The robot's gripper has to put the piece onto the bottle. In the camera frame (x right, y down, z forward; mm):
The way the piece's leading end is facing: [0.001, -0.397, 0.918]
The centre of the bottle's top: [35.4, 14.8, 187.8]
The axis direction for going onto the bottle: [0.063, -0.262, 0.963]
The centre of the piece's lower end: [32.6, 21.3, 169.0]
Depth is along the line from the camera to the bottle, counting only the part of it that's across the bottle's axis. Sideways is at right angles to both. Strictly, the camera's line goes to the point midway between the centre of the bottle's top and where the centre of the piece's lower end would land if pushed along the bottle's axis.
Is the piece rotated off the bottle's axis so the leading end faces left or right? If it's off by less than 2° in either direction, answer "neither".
neither
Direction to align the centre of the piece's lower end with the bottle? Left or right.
Right
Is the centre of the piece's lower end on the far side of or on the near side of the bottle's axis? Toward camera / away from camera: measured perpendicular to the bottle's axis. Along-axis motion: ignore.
Far side
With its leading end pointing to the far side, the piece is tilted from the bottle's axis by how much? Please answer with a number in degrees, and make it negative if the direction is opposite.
-9
